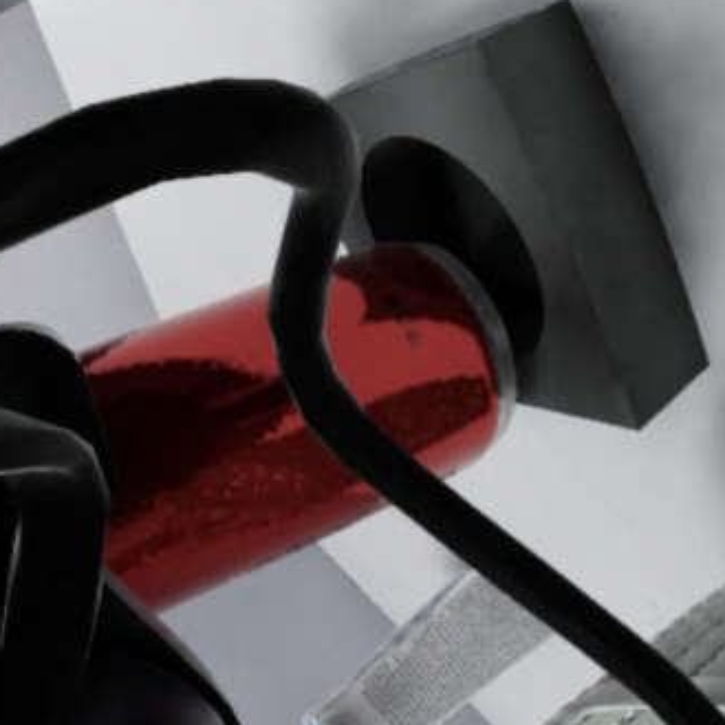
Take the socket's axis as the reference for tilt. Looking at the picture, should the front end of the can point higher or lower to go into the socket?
higher
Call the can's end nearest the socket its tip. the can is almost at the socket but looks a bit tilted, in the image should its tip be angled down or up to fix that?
its tip should be angled up.
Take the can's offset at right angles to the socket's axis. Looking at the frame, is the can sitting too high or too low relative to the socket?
Too low
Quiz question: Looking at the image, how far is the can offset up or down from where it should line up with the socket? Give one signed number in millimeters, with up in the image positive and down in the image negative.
-18.0 mm
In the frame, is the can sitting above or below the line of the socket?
Below
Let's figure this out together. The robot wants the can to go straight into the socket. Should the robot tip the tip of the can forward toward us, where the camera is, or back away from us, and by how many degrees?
Forward toward us, 5 degrees.
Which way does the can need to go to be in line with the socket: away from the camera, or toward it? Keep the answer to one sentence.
It needs to go toward the camera.
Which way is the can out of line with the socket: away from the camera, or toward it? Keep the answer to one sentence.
It is out of line away from the camera.
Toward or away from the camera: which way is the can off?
Away from the camera
